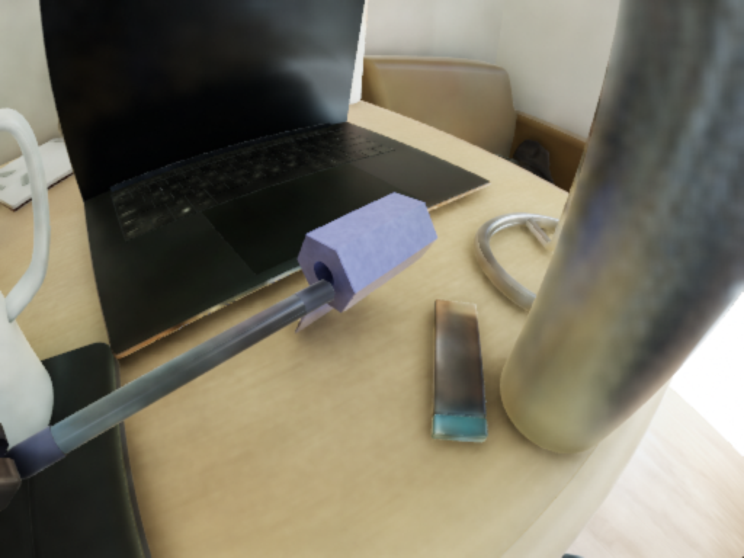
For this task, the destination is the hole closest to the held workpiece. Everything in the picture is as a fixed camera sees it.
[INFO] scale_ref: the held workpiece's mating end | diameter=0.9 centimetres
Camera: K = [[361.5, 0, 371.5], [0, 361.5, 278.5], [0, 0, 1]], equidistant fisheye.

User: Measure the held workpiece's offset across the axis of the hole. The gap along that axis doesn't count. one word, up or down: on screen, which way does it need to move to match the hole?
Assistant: up

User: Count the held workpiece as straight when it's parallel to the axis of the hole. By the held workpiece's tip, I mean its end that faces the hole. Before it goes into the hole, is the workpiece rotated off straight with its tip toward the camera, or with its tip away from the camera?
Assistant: It's rotated with its tip away from the camera.

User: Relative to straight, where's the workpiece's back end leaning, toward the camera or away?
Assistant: It's leaning toward the camera.

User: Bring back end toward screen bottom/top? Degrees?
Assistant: Toward screen bottom, 3°
